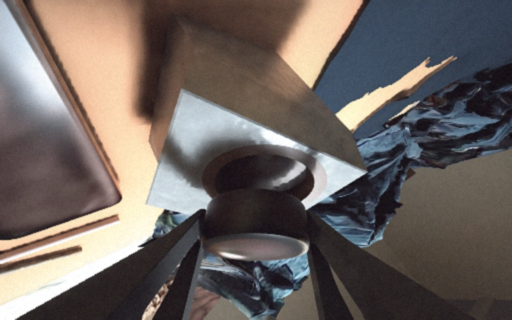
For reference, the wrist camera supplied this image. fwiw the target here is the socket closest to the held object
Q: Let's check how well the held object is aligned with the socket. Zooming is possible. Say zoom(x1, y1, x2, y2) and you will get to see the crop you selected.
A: zoom(150, 90, 350, 290)
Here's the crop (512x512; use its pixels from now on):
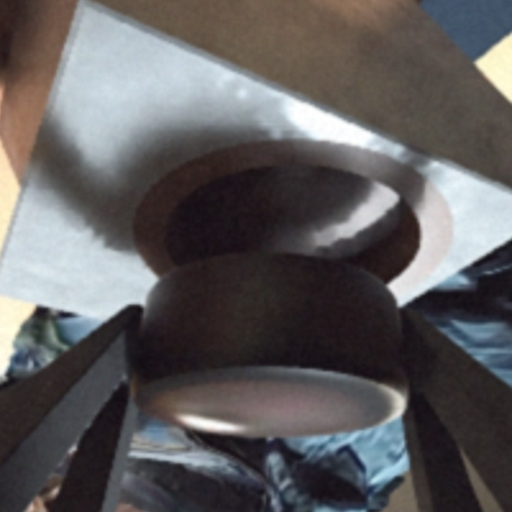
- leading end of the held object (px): (271,311)
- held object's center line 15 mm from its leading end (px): (270,382)
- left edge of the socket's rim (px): (165,248)
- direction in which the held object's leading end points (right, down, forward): [0.02, -0.80, 0.60]
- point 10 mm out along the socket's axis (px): (292,290)
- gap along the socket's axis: 10.2 mm
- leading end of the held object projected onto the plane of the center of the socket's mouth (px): (272,270)
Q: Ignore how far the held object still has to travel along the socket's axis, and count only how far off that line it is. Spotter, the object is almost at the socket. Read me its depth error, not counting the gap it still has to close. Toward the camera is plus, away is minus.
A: -9.0 mm
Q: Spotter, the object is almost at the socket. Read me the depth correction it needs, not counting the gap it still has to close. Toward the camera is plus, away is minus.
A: +9.0 mm
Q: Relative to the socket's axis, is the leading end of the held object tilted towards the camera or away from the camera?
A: towards
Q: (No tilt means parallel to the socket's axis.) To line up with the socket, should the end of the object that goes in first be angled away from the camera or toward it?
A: away
